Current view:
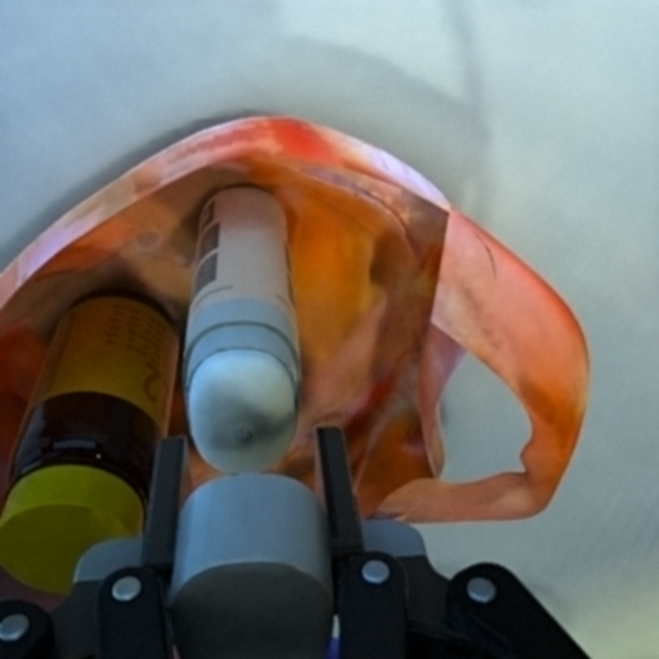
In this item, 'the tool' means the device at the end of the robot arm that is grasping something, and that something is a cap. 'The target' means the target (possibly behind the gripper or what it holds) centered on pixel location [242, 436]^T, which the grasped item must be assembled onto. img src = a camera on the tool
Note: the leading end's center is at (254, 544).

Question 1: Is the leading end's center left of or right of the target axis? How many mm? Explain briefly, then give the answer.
Leading end at (254, 544), target at (242, 436)
Gap along the axis ≈ 31.9 mm
Pushed straight on, it lands at (254, 441)
Its miss has a component of 11.8 px right
Scale that way ≈ 4.04 px/mm
Offset = 11.8 / 4.04 = 2.9 mm
Answer: 2.9 mm right
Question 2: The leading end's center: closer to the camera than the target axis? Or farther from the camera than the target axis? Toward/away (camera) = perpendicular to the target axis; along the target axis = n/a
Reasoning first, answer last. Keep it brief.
Leading end at (254, 544), target at (242, 436)
Gap along the axis ≈ 31.9 mm
Pushed straight on, it lands at (254, 441)
Its miss has a component of 5.2 px farther from the camera
Scale that way ≈ 2.97 px/mm
Offset = 5.2 / 2.97 = 1.8 mm
Answer: Farther
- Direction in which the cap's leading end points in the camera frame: [-0.07, -0.58, 0.81]
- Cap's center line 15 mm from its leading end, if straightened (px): (254, 605)
